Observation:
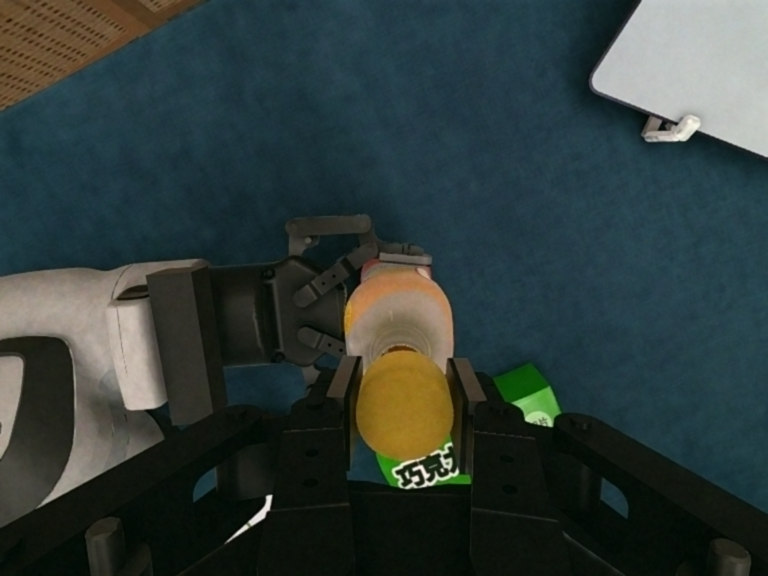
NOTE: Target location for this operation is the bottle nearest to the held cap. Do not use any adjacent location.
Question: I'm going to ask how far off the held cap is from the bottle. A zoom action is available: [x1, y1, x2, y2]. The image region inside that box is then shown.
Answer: [280, 230, 490, 440]
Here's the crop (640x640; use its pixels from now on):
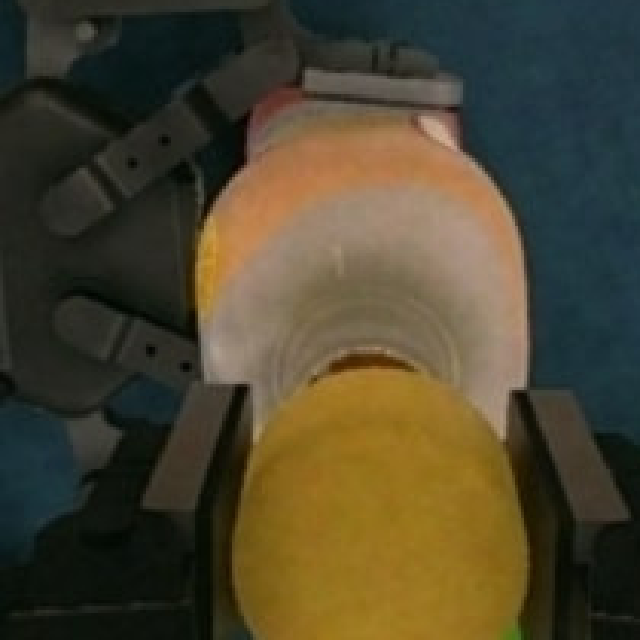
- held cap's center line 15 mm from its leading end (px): (379, 555)
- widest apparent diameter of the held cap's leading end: 271 px
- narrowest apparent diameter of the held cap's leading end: 253 px
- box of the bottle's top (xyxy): [281, 342, 455, 506]
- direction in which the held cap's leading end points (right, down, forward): [0.04, -0.18, 0.98]
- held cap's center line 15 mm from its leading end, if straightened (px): (382, 559)
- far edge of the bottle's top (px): (373, 506)
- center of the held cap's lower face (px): (378, 495)
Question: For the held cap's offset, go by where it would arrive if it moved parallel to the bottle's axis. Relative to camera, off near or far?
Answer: Near
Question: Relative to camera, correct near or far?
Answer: Far
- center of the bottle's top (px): (368, 425)
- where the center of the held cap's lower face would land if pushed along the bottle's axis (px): (368, 360)
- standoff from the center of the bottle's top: 45.6 mm
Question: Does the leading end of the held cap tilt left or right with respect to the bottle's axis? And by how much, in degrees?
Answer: right, 1°
